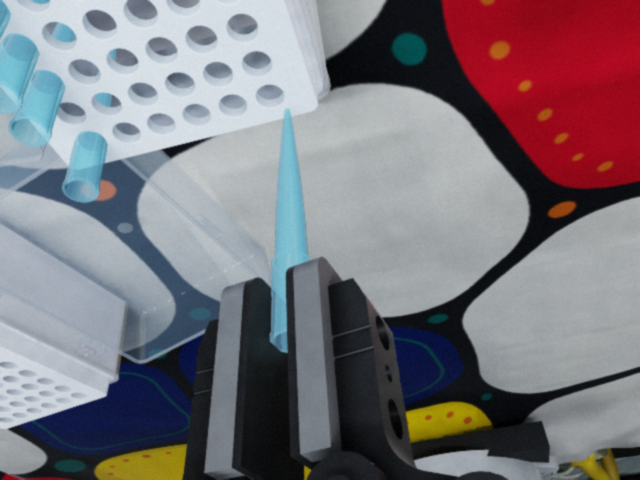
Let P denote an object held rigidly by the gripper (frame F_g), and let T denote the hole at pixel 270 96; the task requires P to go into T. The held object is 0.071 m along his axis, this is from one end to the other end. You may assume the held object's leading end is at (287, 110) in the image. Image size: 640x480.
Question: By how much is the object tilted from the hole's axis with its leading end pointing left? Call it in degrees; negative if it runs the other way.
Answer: -1
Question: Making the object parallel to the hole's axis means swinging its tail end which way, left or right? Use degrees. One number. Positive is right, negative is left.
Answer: 1
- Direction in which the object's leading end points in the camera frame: [-0.05, -0.77, 0.64]
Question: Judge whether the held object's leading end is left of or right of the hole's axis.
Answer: Right
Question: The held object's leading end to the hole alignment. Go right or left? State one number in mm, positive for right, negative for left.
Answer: -4.5
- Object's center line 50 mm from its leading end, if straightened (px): (294, 259)
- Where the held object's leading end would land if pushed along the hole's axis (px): (286, 102)
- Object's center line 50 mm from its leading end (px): (291, 255)
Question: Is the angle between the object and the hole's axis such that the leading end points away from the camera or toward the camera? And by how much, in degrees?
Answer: Away, 2 degrees
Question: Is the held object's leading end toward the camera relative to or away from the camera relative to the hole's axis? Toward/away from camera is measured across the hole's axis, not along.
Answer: Away
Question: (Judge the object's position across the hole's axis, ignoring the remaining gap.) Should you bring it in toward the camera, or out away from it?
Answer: In toward the camera
